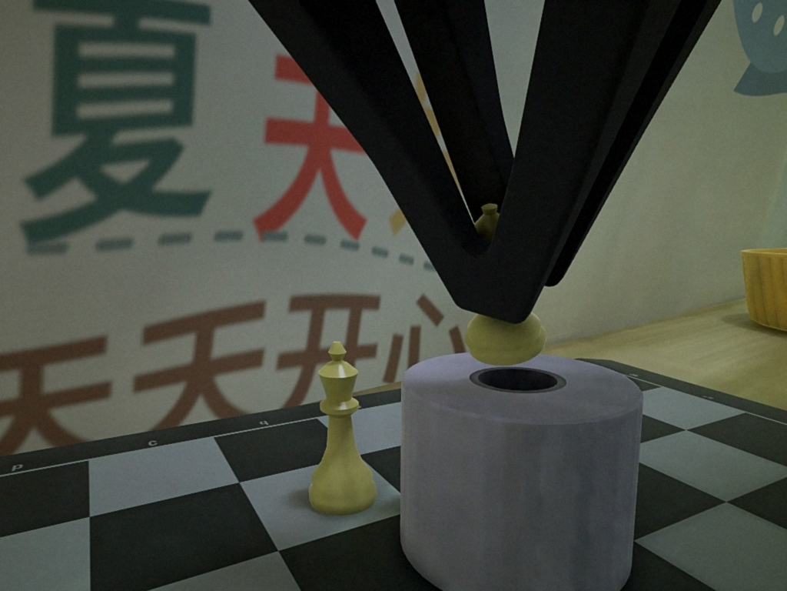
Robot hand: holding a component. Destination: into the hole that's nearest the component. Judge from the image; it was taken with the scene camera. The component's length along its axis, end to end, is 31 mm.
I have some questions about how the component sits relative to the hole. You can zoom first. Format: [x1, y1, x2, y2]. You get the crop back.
[400, 150, 680, 430]
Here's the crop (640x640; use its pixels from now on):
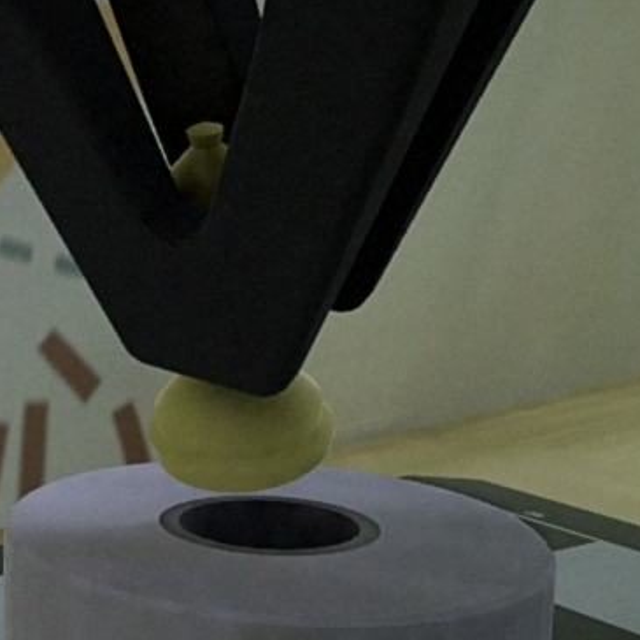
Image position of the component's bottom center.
x=242, y=439
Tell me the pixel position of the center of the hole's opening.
x=268, y=523
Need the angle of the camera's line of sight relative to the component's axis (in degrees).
54
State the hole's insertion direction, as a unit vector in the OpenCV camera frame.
[-0.01, 0.99, 0.14]
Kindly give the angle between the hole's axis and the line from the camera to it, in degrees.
74
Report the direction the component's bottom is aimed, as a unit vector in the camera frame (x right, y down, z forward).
[0.16, 0.85, 0.50]
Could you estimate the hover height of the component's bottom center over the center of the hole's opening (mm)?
9.5
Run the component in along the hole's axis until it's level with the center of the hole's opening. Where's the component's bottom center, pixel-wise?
x=238, y=538
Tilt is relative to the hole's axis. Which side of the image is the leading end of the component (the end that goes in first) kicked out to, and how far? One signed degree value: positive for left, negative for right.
-5°
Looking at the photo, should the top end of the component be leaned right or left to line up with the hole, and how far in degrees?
Right, 5°
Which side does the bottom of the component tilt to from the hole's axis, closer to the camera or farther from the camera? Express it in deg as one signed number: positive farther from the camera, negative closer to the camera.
23
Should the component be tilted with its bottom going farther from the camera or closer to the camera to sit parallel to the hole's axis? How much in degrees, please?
23° closer
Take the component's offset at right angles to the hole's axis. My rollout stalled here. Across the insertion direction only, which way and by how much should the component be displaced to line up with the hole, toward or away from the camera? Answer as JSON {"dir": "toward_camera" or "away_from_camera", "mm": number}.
{"dir": "away_from_camera", "mm": 5.7}
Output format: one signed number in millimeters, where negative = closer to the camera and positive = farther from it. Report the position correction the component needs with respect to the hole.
5.7
